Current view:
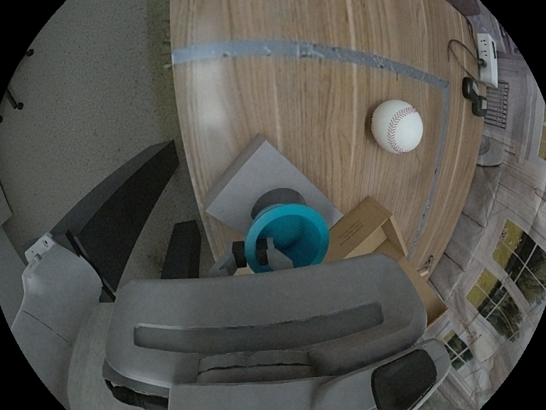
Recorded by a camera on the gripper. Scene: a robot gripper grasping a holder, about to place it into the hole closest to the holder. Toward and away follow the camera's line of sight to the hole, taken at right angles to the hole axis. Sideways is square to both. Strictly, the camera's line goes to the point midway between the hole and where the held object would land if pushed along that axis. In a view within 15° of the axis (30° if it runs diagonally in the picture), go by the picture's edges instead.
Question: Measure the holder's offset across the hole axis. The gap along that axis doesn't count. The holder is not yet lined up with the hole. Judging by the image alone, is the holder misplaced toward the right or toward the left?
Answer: Toward the left

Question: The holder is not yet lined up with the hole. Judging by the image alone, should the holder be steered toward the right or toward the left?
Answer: Toward the right

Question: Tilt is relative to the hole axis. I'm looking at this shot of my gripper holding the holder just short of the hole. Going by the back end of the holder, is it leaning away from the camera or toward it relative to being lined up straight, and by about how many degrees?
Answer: Toward the camera, 12.8°
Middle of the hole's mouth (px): x=279, y=214
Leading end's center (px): x=278, y=228
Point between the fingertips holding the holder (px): x=250, y=244
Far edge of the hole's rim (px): x=289, y=234
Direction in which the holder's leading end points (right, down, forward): [-0.20, -0.26, 0.94]
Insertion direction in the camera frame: [-0.24, -0.47, 0.85]
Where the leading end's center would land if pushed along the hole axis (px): x=273, y=218
